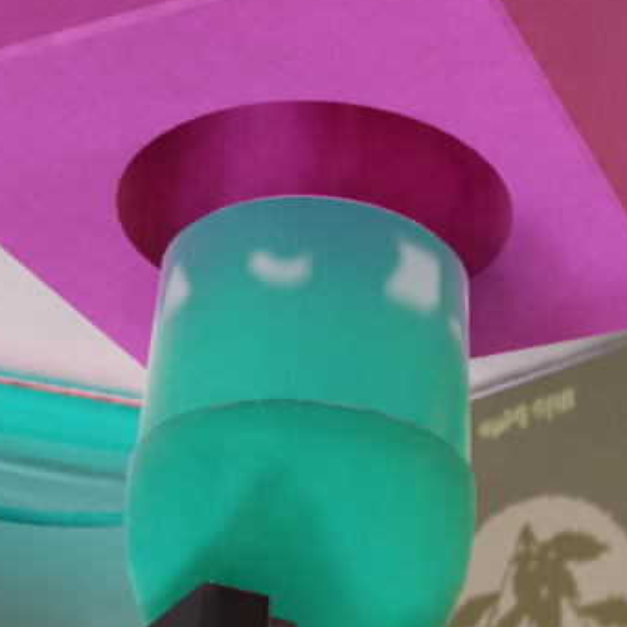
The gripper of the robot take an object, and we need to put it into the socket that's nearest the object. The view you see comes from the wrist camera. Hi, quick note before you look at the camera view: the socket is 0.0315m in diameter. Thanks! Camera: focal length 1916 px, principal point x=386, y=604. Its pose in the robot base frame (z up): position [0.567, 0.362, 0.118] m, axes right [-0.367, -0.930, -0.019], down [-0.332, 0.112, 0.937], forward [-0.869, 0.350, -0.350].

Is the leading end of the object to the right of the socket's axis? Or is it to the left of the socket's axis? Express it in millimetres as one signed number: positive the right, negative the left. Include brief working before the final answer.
Leading end at x=315, y=273, socket at x=315, y=218
Gap along the axis ≈ 6.6 mm
Pushed straight in, it lands at x=318, y=199
Its miss has a component of 2.7 px to the right
Scale that way ≈ 12.67 px/mm
Offset = 2.7 / 12.67 = 0.2 mm
Answer: 0.2
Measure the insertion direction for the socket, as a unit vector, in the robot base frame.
[0.00, 0.00, -1.00]
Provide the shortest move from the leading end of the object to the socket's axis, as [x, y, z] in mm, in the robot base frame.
[-2.4, 1.3, 0.0]
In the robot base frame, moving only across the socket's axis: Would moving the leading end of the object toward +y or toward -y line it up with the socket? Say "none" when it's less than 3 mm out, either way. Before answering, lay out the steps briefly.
Move to the right ≈ -0.2 mm, along [-0.42, -0.91, 0.00]
Move further from the camera ≈ 2.8 mm, along [-0.91, 0.42, 0.00]
y: -0.2 × -0.91 + 2.8 × 0.42 = 1.4 mm
Answer: none
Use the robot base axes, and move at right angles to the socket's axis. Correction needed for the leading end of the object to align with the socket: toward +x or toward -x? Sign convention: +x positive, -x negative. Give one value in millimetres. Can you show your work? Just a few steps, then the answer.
Move to the right ≈ -0.2 mm, along [-0.42, -0.91, 0.00]
Move further from the camera ≈ 2.8 mm, along [-0.91, 0.42, 0.00]
x: -0.2 × -0.42 + 2.8 × -0.91 = -2.5 mm
Answer: -2.5
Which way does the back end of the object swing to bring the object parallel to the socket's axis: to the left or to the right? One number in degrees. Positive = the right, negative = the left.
1
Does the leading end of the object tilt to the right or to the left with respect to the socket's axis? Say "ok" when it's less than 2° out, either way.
ok
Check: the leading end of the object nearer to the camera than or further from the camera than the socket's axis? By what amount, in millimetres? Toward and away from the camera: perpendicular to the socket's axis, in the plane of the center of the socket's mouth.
2.8 mm nearer
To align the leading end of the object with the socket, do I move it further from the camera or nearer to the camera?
further
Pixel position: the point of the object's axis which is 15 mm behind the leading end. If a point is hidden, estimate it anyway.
x=304, y=450
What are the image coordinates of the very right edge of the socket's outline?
x=512, y=227
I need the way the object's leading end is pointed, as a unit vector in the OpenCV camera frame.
[0.04, -0.94, 0.35]
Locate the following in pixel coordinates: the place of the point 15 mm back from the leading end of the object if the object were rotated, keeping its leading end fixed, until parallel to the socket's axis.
x=309, y=450
